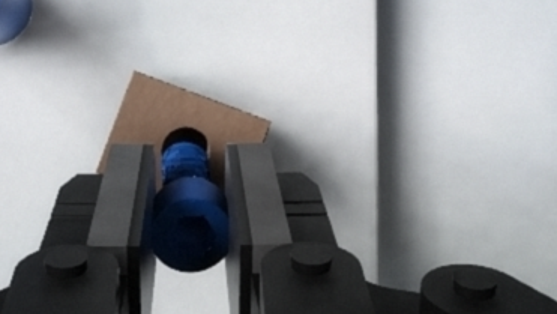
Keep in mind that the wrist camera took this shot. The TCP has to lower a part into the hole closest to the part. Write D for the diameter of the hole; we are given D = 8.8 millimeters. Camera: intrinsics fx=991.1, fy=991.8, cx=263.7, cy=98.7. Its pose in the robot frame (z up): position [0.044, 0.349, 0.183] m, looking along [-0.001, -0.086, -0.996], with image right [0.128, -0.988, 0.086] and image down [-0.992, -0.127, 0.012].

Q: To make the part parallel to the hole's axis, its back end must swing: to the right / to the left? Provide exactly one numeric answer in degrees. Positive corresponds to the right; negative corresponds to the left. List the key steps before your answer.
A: Leading end at (184, 162)
20 mm back along its center line: (189, 212)
If it were straight, that would be at (185, 171)
The difference has a component of 3.8 px to the right
At about 6.33 px/mm, that's 3.8 / 6.33 = 0.6 mm
Its back end leans asin(0.6 / 20) = 2° that way, so its leading end points to the left
So: -2

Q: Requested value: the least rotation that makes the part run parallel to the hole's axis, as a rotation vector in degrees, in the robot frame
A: [-4, 19, 0]

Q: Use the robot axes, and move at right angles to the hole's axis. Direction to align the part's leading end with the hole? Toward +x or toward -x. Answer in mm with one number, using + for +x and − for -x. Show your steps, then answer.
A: Move to the right ≈ 0.2 mm, along [0.13, -0.99, 0.00]
Move toward the bottom of the picture ≈ -1.7 mm, along [-0.99, -0.13, 0.00]
x: 0.2 × 0.13 + -1.7 × -0.99 = 1.7 mm
So: +1.7

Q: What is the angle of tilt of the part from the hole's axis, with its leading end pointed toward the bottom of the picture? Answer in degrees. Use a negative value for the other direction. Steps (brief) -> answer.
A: Leading end at (184, 162)
20 mm back along its center line: (189, 212)
If it were straight, that would be at (185, 171)
The difference has a component of 41.6 px toward the bottom of the picture
At about 6.31 px/mm, that's 41.6 / 6.31 = 6.6 mm
Its back end leans asin(6.6 / 20) = 19° that way, so its leading end points toward the top of the picture
So: -19

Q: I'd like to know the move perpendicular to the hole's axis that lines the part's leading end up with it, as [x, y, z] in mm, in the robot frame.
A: [1.7, 0.0, 0.0]

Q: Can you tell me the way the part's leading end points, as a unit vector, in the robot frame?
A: [0.32, 0.07, -0.94]

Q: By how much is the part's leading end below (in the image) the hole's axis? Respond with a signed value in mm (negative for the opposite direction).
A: +1.7

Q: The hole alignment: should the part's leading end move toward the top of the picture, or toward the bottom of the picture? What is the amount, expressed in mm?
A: 1.7 mm up

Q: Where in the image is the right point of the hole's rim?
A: (210, 151)

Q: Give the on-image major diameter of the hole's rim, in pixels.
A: 49

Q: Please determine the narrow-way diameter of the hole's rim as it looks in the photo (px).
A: 48

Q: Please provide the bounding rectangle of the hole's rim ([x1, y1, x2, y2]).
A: [161, 126, 210, 175]

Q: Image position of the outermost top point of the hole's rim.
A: (185, 126)

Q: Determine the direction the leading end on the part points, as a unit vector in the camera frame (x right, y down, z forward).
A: [-0.11, -0.34, 0.93]

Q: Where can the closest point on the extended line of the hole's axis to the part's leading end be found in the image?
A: (186, 152)
